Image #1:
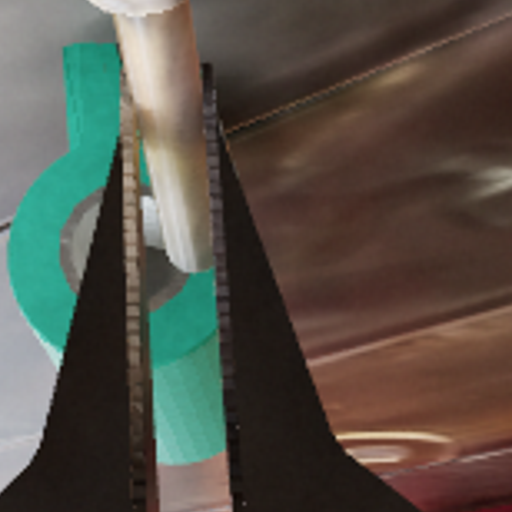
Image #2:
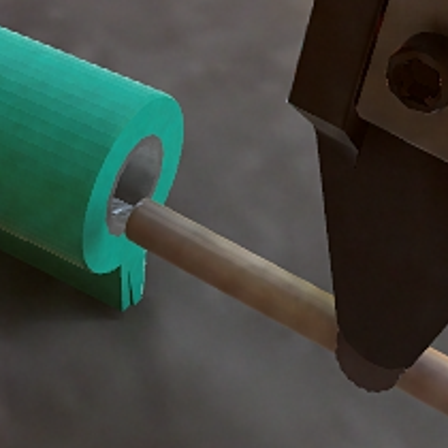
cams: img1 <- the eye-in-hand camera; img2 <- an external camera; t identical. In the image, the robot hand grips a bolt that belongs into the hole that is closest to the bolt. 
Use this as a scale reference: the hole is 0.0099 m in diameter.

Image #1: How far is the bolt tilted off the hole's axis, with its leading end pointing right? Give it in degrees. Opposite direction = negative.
-2

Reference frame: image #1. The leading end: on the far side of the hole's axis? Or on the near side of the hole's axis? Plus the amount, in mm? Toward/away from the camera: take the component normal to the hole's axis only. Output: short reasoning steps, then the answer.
Image #1: leading end at (195, 247), hole at (127, 247)
Image #2: leading end at (135, 217), hole at (135, 185)
Let g be the gap along the axis, d the offset away from image #1's camera, and s the offset to the right in image #1
s ≈ 5.5 mm
In image #1 it looks -2.0 mm out along the axis: 0.33 g + 0.94 d - 0.05 s = -2.0
In image #2 it looks 1.4 mm out along the axis: 0.93 g + 0.32 d - 0.2 s = 1.4
Solving: g = 3.8 mm, d = -3.2 mm
=> Near side, 3.2 mm

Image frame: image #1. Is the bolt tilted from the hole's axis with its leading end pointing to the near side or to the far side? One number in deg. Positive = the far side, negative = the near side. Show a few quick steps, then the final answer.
Leading end at (195, 247)
30 mm back along its center line: (166, 91)
If it were straight, that would be at (156, 115)
The difference has a component of 19.6 px to the far side
At about 13.29 px/mm, that's 19.6 / 13.29 = 1.5 mm
Its back end leans asin(1.5 / 30) = 3° that way, so its leading end points to the near side
=> -3

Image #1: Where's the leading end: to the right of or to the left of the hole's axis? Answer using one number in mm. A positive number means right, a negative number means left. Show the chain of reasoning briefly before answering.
Leading end at (195, 247), hole at (127, 247)
Gap along the axis ≈ 3.8 mm
Pushed straight in, it lands at (199, 260)
Its miss has a component of 64.0 px right
Scale that way ≈ 11.62 px/mm
Offset = 64.0 / 11.62 = 5.5 mm
=> 5.5
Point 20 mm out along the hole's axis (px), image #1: (94, 168)
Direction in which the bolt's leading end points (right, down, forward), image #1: [0.16, 0.47, 0.87]
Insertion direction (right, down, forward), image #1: [0.19, 0.41, 0.89]
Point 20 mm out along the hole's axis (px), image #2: (299, 259)
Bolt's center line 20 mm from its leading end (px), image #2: (304, 308)
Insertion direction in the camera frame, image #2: [-0.82, -0.33, 0.46]
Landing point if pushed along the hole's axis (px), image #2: (105, 203)

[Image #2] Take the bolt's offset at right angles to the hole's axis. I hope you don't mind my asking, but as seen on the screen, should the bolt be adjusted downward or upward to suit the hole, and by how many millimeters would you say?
Upward, 3.1 mm

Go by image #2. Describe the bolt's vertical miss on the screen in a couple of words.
Too far down
